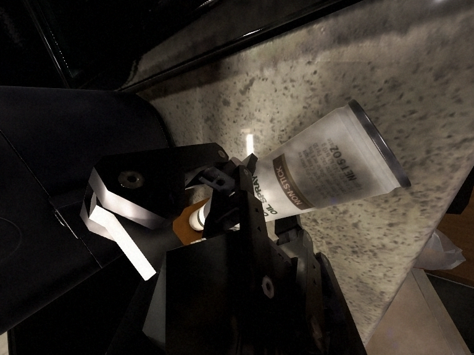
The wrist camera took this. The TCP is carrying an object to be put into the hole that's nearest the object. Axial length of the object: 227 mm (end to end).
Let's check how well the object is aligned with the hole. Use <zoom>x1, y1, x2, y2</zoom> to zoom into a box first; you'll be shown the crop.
<zoom>140, 170, 240, 270</zoom>
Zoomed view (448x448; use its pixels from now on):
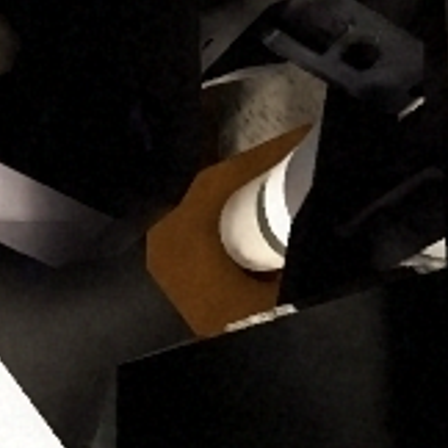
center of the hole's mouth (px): (270, 229)
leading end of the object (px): (258, 227)
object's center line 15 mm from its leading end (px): (276, 219)
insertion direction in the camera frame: [-0.64, 0.42, 0.64]
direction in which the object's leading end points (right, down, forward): [-0.61, 0.40, 0.68]
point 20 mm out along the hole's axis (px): (296, 217)
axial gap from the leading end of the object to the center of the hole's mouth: 2.2 mm
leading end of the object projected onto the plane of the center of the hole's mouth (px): (255, 228)
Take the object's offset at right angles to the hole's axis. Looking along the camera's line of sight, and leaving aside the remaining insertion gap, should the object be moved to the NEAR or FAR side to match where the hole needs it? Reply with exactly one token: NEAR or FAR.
FAR
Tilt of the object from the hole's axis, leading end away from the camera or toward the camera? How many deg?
away, 3 degrees
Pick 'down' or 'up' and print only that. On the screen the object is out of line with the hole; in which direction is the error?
up
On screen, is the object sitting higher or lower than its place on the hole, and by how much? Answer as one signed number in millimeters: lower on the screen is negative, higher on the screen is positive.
+2.8 mm
